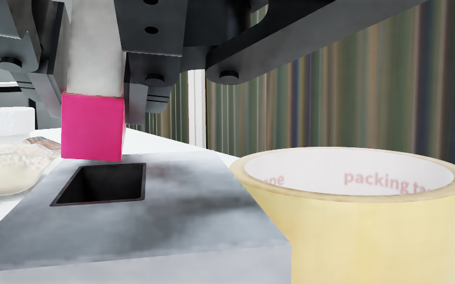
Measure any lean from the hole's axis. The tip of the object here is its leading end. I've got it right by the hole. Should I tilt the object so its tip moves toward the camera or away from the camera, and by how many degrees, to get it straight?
Tip toward the camera, 8°
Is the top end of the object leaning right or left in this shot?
Right.
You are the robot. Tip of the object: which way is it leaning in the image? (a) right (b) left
b
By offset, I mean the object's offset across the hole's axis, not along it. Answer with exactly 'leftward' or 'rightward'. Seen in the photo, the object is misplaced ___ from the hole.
leftward
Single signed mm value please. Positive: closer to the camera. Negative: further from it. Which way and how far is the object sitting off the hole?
-26.5
